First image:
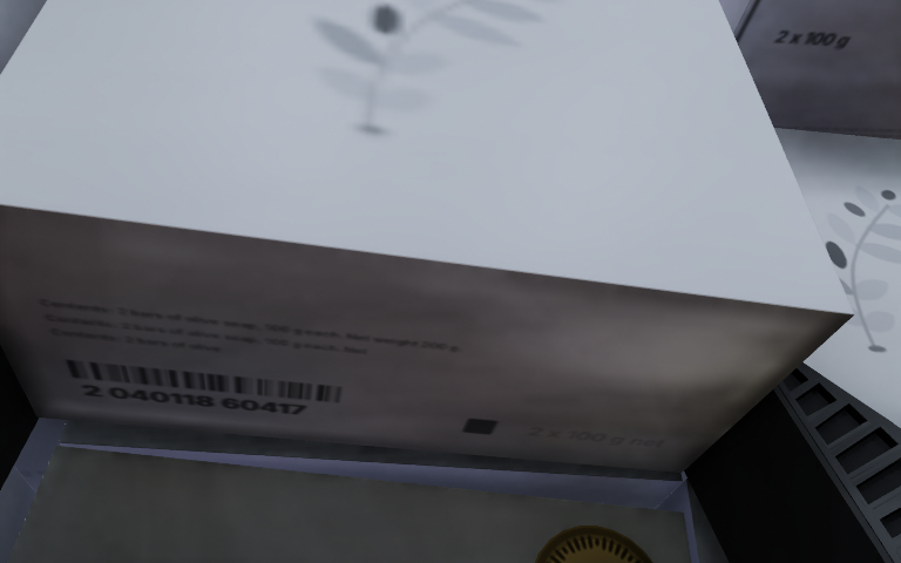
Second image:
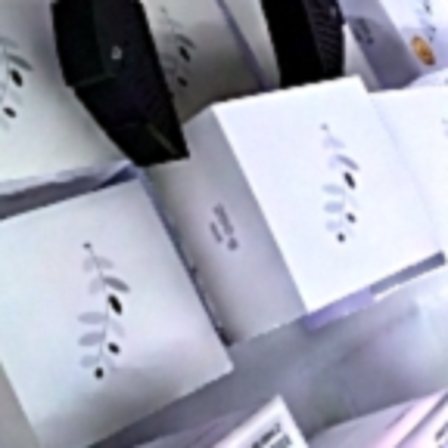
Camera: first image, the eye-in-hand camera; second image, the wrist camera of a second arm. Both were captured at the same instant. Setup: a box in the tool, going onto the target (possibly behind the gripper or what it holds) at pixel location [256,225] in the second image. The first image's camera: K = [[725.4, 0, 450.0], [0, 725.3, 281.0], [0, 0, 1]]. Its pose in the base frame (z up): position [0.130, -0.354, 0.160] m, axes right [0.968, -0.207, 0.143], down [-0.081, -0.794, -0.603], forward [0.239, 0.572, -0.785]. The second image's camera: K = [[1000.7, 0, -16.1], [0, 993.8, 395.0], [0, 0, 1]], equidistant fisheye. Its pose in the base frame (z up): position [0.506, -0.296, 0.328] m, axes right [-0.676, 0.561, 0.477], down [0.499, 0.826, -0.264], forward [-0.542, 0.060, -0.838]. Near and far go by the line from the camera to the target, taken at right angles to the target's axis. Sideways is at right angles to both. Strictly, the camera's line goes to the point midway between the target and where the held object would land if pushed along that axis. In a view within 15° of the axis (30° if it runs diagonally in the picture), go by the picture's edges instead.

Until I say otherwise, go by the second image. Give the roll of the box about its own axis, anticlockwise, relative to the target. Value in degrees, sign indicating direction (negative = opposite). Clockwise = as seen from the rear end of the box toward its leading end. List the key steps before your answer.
Across its leading end, its midline runs from (223, 134) to (306, 311)
Matched to the target, that would run from (223, 134) to (305, 311)
So it's rolled about 0°
=> 0
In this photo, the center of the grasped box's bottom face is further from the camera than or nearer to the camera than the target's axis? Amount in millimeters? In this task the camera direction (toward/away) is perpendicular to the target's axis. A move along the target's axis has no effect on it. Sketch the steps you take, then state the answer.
The second image: leading end at (265, 221), target at (256, 225)
The first image: leading end at (394, 240), target at (398, 257)
Let g be the gap along the axis, d the offset away from the second image's camera, and s the offset downward in the second image
s ≈ 0.4 mm
In the second image it looks 4.3 mm out along the axis: 0.78 g + 0.62 d = 4.3
In the first image it looks -1.1 mm across the axis (right is positive): -0.98 d - 0.18 s = -1.1
Solving: g = 4.7 mm, d = 1.0 mm
=> further, 1.0 mm
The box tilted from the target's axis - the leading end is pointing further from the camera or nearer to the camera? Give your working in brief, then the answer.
If it were straight, the box would be seen about 52° from end-on
It's seen about 48° from end-on
Its rear end leans 52 - 48 = 4° nearer to the camera, so its leading end points further from the camera
=> further
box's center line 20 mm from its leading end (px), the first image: (410, 165)
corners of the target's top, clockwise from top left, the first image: (183, 88), (615, 138), (685, 483), (54, 444)
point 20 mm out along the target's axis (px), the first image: (407, 186)
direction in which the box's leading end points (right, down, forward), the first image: [-0.20, 0.61, 0.77]
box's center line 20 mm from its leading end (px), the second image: (295, 205)
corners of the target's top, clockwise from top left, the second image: (135, 155), (279, 125), (358, 288), (226, 347)
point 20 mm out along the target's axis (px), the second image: (287, 208)
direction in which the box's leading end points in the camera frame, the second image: [-0.44, 0.23, 0.87]
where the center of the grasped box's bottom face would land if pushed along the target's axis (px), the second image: (258, 225)
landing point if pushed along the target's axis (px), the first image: (392, 255)
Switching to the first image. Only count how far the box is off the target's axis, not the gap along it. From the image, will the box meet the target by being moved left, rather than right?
No
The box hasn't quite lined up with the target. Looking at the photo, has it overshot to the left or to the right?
It has overshot to the left.
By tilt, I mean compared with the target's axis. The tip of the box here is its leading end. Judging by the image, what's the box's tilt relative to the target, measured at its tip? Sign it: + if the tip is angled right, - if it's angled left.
-3°
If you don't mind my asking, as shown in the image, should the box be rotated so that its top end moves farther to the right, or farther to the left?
Its top end should move 3° farther to the left.
